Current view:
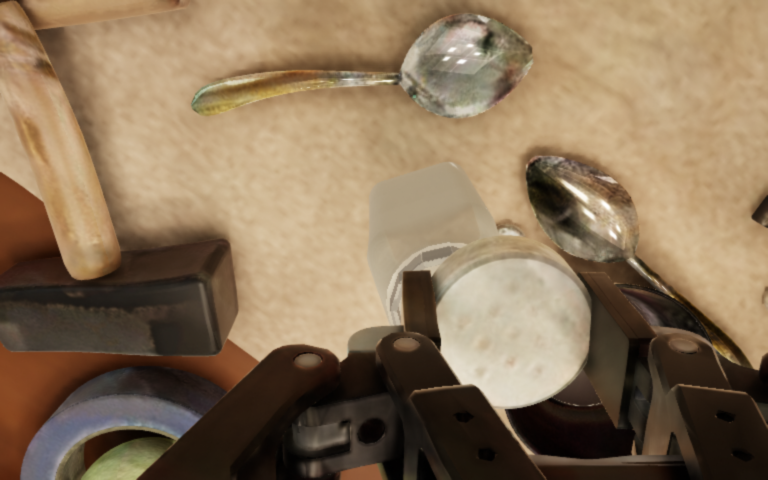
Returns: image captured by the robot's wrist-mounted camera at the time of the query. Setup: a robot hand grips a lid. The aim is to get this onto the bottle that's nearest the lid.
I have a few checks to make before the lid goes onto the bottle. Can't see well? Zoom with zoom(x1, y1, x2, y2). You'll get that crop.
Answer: zoom(330, 80, 640, 390)
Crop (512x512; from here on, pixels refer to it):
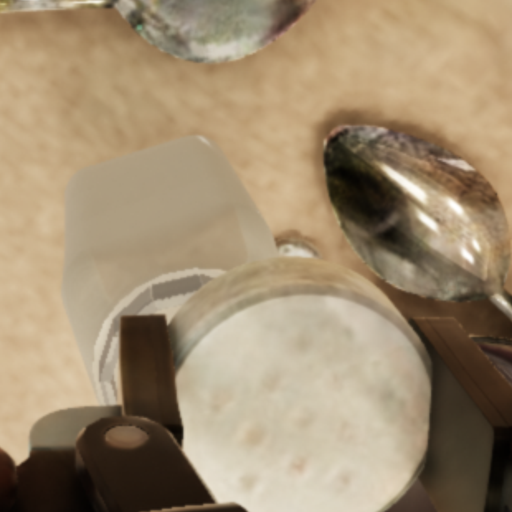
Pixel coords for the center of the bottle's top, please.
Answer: [199, 383]
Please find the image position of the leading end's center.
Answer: [280, 378]
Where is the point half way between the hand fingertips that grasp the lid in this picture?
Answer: [278, 376]
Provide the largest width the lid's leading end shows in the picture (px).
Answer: 265
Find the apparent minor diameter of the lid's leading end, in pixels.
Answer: 235
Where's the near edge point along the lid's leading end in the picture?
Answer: [245, 258]
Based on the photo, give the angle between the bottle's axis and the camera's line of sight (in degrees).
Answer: 24
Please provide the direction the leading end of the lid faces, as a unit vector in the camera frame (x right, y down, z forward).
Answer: [-0.01, -0.30, 0.95]
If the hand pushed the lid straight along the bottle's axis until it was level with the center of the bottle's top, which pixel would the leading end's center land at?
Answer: [259, 325]
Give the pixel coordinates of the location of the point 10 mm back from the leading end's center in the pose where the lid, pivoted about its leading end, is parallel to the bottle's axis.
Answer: [291, 405]
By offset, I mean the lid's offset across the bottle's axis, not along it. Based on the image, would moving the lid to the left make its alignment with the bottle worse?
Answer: No
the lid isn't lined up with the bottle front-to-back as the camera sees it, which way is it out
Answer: forward, toward the camera
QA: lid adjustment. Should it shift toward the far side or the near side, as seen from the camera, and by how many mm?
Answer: Far side, 7 mm
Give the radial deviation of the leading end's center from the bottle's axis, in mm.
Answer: 15
